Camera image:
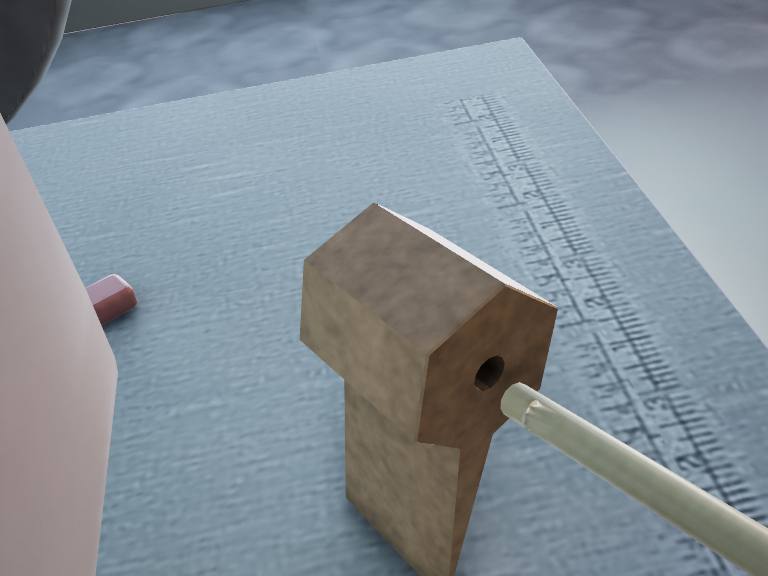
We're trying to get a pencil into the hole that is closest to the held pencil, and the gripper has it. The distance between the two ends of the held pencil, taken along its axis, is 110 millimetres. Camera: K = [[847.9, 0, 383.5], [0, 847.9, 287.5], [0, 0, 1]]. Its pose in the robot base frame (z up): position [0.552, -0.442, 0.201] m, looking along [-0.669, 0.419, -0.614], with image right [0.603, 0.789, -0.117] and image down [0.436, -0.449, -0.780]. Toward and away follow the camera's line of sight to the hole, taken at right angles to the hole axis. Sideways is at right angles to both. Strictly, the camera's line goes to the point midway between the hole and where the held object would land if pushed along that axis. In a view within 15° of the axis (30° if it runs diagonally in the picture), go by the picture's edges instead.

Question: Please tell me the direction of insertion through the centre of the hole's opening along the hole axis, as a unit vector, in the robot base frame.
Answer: [-1.00, 0.00, 0.00]
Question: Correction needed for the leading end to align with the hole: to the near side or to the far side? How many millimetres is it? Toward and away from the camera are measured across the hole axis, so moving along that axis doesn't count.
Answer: 3.9 mm to the far side
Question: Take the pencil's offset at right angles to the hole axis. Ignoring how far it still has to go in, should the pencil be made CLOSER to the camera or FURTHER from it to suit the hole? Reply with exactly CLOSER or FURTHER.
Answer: FURTHER
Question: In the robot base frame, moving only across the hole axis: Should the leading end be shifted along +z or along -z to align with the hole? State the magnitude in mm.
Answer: 2.5 mm -z
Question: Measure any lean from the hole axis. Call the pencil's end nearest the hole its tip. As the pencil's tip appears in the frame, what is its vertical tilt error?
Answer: Tip tilted down
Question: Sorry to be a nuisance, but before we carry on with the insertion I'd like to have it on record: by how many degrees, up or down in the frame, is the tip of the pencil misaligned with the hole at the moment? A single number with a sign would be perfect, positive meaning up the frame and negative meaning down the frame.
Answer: -4°
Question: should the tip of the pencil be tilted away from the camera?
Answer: no
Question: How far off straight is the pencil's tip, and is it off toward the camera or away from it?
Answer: 10°, away from the camera
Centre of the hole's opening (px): x=489, y=373
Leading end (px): x=514, y=399
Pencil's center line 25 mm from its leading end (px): x=604, y=455
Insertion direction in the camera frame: [-0.60, -0.44, 0.67]
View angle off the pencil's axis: 49°
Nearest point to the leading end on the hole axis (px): x=525, y=400
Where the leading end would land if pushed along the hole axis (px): x=478, y=372
